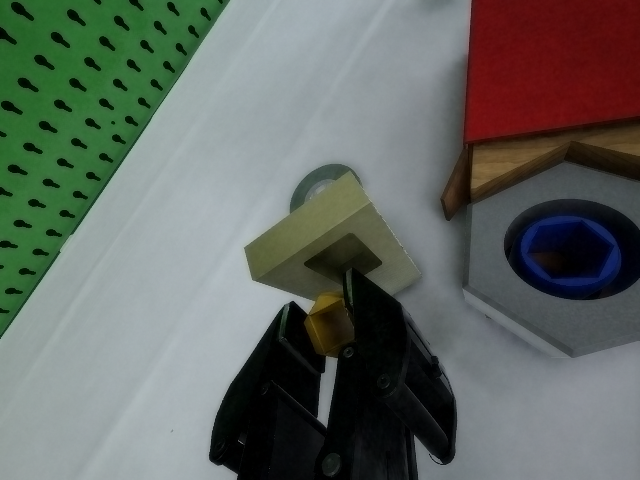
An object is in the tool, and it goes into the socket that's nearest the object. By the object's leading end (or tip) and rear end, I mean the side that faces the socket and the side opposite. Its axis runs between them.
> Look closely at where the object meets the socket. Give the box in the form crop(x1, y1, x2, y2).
crop(220, 190, 410, 380)
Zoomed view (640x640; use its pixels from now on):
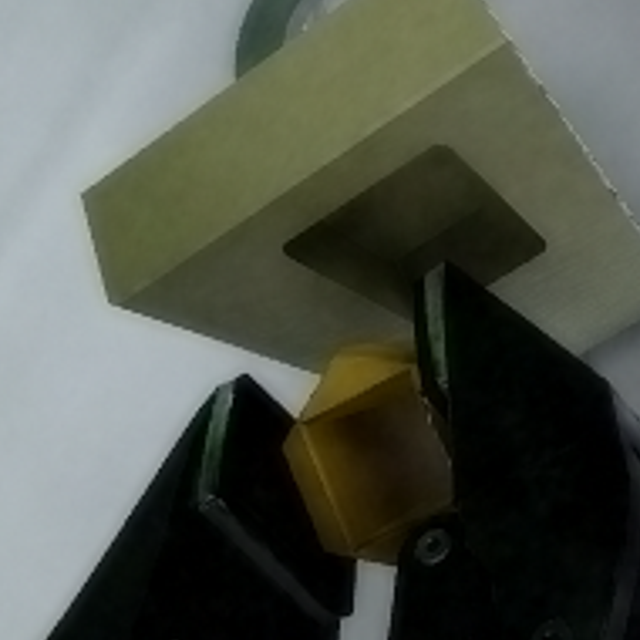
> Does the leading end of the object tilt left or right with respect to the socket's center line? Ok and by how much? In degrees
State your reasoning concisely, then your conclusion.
Leading end at x=396, y=341
10 mm back along its center line: x=425, y=403
If it were straight, that would be at x=423, y=400
The difference has a component of 0.3 px right
At about 6.8 px/mm, that's 0.3 / 6.8 = 0.0 mm
Its rear end leans asin(0.0 / 10) = 0° that way
So: 0°
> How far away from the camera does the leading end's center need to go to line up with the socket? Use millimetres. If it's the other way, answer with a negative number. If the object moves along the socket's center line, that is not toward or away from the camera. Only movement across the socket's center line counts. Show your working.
Leading end at x=396, y=341, socket at x=429, y=248
Gap along the axis ≈ 10.0 mm
Pushed straight in, it lands at x=371, y=286
Its miss has a component of 9.0 px away from the camera
Scale that way ≈ 2.78 px/mm
Offset = 9.0 / 2.78 = 3.2 mm
So: -3.2
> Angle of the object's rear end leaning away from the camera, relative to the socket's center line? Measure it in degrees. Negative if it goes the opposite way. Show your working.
If it were straight, the object would be seen about 69° from end-on
It's seen about 83° from end-on
Its rear end leans 83 - 69 = 14° away from the camera, so its leading end points towards the camera
So: 14
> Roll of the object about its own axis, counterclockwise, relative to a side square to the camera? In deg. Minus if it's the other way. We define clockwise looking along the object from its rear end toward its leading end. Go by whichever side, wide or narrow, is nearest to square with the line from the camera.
19
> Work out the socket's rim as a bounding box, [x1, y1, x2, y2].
[274, 139, 552, 326]
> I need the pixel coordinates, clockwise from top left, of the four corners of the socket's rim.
x=274, y=250, x=442, y=139, x=552, y=247, x=420, y=326
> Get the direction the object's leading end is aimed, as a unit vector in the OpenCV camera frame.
[-0.41, -0.86, 0.31]
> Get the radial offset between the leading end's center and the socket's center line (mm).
11.2
